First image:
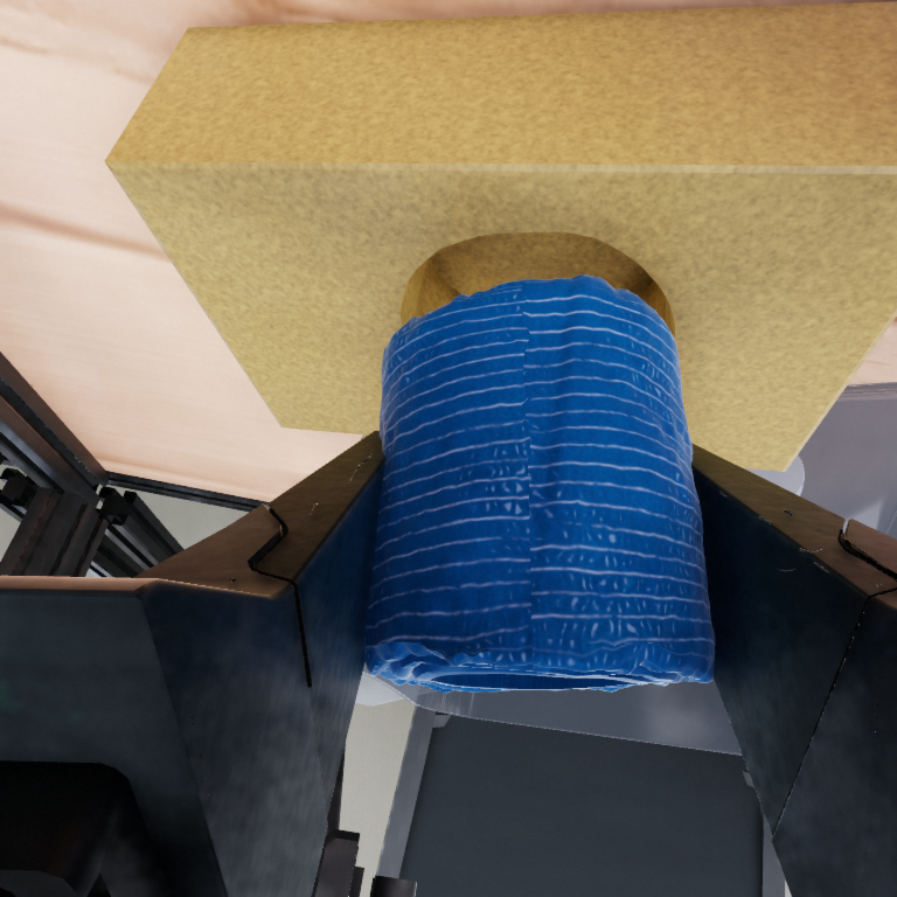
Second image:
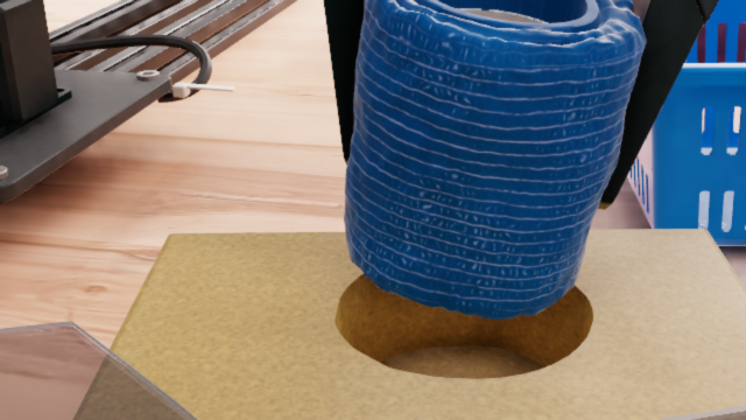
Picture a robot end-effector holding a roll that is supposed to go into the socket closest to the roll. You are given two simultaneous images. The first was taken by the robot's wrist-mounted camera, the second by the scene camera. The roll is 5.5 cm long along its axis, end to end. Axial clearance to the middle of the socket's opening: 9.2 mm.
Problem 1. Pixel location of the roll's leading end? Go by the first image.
(524, 352)
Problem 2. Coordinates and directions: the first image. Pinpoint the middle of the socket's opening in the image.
(530, 333)
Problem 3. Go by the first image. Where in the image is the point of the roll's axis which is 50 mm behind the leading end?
(531, 651)
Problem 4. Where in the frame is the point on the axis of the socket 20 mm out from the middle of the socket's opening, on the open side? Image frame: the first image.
(518, 423)
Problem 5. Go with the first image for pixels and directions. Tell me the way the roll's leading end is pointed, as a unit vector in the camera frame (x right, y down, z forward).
[0.03, -0.92, 0.39]
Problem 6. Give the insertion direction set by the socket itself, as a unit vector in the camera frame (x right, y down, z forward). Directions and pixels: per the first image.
[0.17, -0.87, 0.47]
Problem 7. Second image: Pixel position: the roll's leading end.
(461, 252)
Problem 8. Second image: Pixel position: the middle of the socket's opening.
(461, 307)
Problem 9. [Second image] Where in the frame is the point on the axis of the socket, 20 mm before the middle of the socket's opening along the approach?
(463, 216)
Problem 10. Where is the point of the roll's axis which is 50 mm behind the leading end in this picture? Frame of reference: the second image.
(501, 17)
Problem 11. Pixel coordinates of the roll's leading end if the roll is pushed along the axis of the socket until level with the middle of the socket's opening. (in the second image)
(460, 292)
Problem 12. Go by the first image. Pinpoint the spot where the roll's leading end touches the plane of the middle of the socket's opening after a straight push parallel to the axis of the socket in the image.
(530, 312)
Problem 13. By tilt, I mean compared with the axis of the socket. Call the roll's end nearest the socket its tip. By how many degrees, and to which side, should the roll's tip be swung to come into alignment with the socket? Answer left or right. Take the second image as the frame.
7.7 degrees, right
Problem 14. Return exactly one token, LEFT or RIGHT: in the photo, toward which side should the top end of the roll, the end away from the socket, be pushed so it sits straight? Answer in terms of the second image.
LEFT
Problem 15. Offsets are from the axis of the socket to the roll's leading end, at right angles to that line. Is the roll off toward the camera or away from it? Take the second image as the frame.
away
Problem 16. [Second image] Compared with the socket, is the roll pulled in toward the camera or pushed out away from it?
Pushed out
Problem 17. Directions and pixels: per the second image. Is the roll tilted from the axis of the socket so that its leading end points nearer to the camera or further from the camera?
Further
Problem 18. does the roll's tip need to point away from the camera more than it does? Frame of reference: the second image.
no
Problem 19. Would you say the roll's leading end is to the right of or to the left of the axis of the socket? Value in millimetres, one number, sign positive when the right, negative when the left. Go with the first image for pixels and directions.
-0.6
